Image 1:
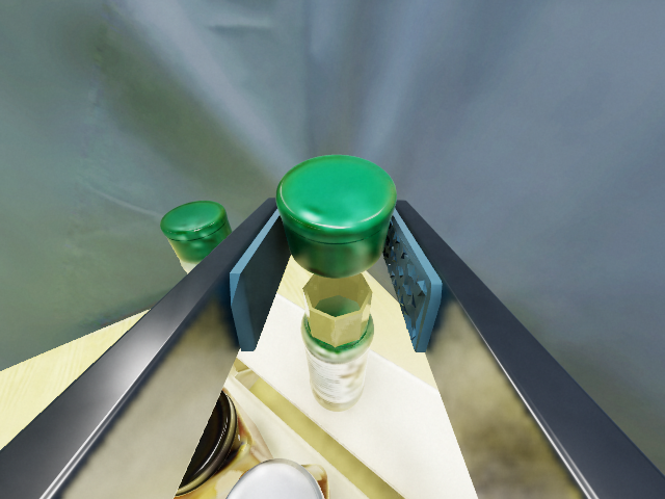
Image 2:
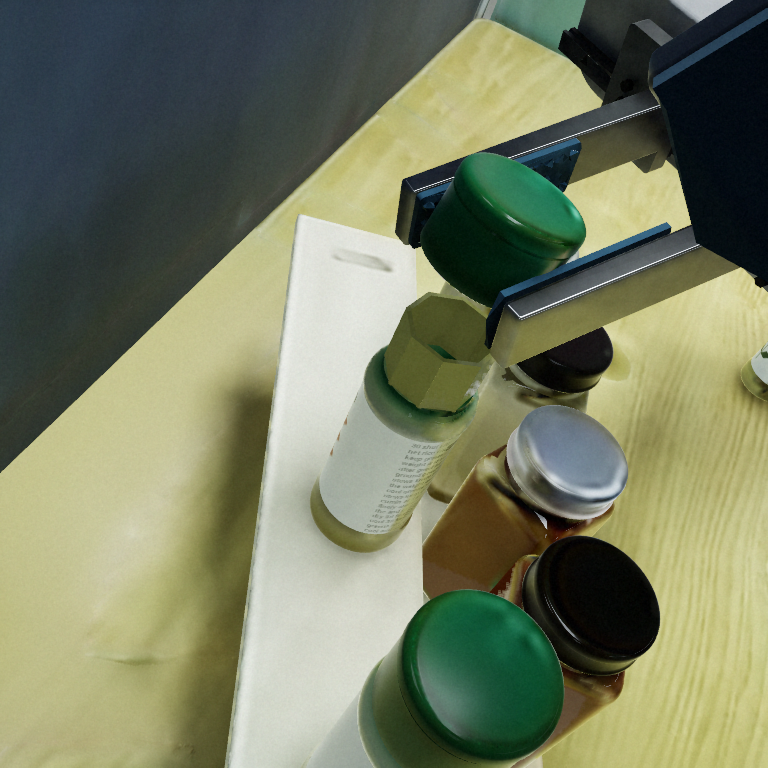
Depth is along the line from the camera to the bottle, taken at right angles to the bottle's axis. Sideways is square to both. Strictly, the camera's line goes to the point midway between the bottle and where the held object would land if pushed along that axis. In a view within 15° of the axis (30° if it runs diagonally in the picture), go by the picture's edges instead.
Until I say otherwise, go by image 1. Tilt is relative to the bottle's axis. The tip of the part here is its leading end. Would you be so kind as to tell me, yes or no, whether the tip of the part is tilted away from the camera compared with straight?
Yes

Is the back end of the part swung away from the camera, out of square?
No

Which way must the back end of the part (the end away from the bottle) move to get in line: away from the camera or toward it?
Away from the camera

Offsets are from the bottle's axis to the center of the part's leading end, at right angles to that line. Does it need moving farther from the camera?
No.

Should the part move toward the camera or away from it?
toward

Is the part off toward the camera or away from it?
away
